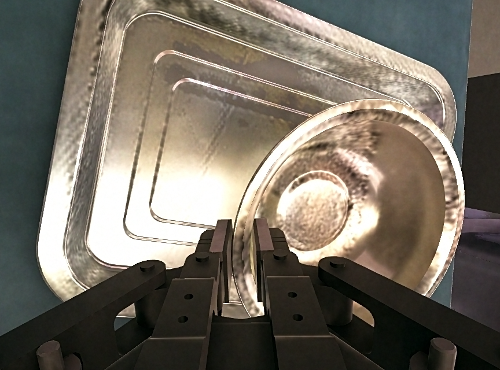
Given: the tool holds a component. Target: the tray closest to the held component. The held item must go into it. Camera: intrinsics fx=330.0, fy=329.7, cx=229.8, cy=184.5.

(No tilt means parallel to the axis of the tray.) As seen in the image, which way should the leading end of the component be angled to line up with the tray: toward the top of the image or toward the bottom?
bottom
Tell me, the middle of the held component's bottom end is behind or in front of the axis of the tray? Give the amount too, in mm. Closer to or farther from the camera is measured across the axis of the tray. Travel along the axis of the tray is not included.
Behind, 21.1 mm
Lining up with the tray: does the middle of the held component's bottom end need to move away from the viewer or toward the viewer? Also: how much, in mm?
Toward, 21.1 mm
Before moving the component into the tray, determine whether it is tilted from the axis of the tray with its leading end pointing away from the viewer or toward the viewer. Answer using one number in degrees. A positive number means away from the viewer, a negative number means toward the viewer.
0.7
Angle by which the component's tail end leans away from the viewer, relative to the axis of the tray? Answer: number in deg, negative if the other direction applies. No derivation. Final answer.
-0.7
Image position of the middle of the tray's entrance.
(289, 175)
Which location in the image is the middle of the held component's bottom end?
(313, 211)
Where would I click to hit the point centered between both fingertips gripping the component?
(242, 243)
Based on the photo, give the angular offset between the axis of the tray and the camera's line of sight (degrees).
30.2°
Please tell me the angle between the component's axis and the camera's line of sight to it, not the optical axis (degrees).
35.8°
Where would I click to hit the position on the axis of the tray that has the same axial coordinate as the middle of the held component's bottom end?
(292, 176)
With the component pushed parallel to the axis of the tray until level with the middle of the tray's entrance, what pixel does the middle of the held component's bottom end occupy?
(310, 210)
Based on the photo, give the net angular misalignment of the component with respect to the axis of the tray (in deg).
5.9°
